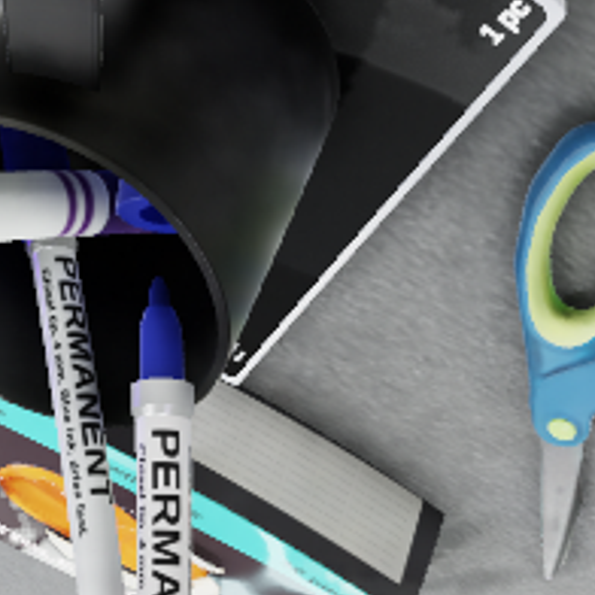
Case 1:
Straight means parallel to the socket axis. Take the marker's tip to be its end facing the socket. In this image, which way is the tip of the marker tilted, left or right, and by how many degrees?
Left, 6 degrees
